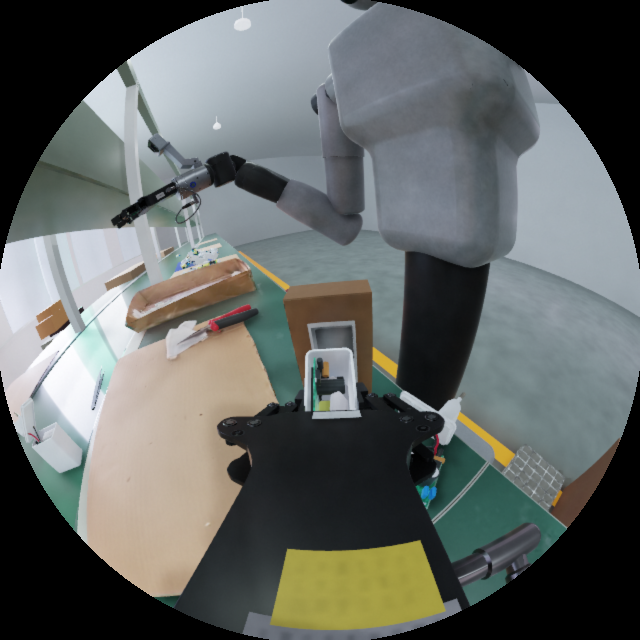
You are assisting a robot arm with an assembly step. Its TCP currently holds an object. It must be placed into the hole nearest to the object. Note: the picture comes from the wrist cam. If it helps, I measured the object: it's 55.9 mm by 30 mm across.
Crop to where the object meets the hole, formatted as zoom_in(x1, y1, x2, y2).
zoom_in(280, 280, 410, 410)
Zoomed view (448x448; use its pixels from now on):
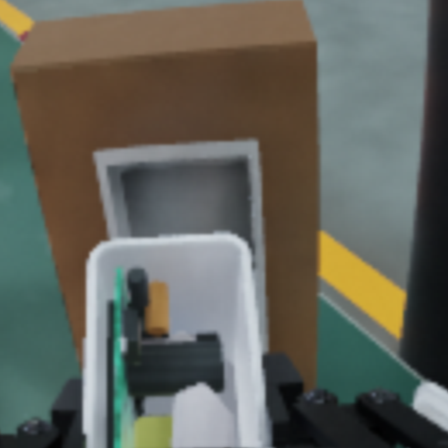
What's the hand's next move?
Swing the object's back end 5° to the left and 20° toward the viewer, pivoting on its leading end. Twist it 3° anticlockwise, as seen from its back end. Move the object 2.7 mm to the right. Then push it straight in.
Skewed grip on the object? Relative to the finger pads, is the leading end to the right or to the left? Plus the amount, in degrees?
0°
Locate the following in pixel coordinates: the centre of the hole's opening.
[189, 263]
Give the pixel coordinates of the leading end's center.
[174, 305]
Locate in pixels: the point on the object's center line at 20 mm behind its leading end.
[178, 390]
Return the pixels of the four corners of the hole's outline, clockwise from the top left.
[105, 164], [249, 154], [259, 345], [138, 351]
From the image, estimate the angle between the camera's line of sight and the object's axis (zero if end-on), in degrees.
62
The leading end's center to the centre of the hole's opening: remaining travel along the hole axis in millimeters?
15.3 mm
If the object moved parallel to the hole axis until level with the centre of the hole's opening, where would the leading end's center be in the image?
[177, 262]
